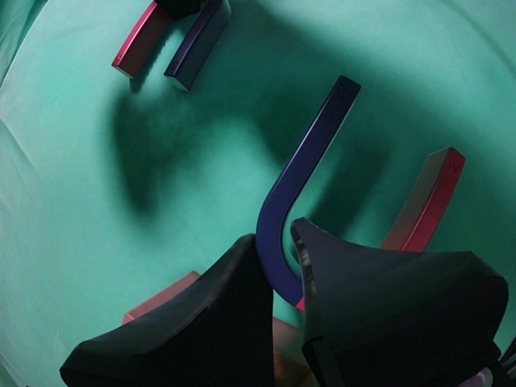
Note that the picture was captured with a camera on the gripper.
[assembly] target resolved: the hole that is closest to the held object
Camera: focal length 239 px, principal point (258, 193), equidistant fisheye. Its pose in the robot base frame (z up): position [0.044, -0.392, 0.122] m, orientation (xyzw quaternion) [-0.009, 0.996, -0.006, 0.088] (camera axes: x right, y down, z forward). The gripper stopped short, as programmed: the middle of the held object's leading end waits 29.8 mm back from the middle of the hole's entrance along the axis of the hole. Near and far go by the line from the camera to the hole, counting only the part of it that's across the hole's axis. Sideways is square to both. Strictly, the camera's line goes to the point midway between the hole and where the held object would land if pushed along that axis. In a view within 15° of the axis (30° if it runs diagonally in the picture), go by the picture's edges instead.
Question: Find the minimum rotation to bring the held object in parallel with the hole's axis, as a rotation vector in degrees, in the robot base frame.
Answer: [0, 0, 4]
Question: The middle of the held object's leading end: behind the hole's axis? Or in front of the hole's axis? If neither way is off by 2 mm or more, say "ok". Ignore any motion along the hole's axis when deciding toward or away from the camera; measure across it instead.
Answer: Behind
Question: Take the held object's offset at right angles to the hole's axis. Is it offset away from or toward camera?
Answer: Away
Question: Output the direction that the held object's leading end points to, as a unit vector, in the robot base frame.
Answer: [0.51, 0.86, 0.01]
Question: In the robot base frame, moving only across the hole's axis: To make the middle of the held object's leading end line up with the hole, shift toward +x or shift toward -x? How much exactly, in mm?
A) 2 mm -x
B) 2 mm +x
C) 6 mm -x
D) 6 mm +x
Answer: B
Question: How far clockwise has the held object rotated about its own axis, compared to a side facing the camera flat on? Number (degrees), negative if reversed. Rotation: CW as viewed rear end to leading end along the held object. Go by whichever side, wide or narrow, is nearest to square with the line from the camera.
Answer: -12
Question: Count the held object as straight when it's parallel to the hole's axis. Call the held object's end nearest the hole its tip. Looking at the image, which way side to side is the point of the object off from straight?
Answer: Left
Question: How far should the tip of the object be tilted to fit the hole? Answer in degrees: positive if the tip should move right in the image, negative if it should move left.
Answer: +4°
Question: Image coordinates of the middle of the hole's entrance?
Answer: (251, 357)
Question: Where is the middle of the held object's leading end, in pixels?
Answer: (294, 296)
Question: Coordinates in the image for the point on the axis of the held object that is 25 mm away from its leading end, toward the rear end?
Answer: (331, 243)
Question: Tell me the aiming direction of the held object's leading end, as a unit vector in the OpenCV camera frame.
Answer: [-0.52, 0.85, 0.07]
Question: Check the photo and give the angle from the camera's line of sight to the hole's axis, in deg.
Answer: 51
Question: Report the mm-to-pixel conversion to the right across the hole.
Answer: 2.5
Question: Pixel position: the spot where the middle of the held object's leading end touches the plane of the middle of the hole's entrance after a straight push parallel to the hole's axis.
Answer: (259, 348)
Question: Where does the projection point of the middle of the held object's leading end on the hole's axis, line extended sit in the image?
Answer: (289, 303)
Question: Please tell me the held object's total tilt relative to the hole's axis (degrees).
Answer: 4
